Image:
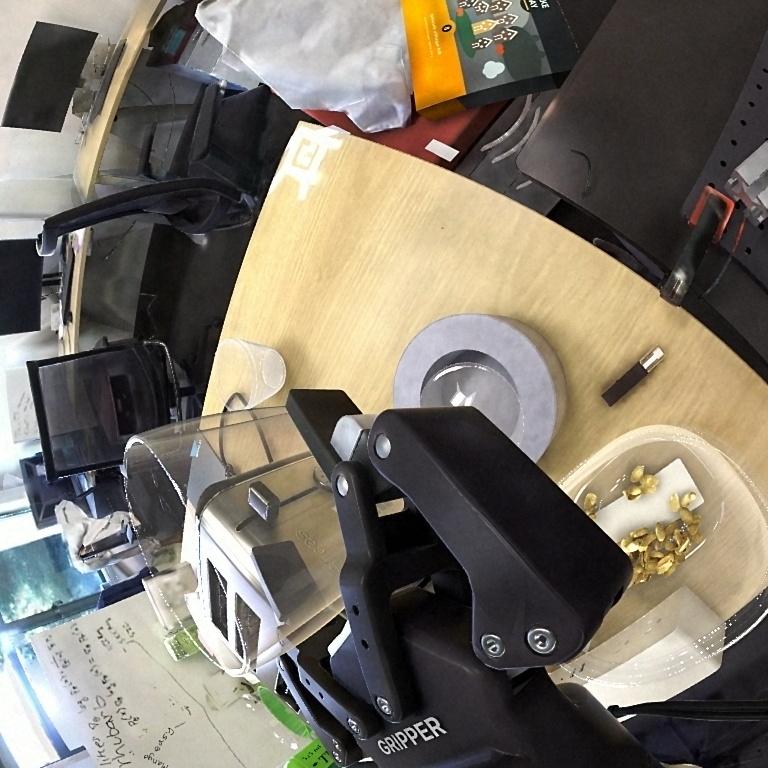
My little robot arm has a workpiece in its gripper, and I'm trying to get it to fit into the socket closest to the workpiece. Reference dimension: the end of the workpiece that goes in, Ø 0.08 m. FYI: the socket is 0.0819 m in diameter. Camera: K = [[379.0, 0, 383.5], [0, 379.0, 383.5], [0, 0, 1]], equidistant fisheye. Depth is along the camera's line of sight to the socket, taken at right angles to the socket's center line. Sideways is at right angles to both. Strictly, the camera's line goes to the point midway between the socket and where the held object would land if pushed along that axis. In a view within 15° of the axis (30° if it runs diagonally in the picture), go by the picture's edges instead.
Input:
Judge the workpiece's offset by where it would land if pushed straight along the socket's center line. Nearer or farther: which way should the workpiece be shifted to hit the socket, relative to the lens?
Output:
Farther
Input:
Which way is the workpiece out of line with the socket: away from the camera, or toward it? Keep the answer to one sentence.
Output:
It is out of line toward the camera.
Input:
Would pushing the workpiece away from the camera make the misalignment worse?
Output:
No
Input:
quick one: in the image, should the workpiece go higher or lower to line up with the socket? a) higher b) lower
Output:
a
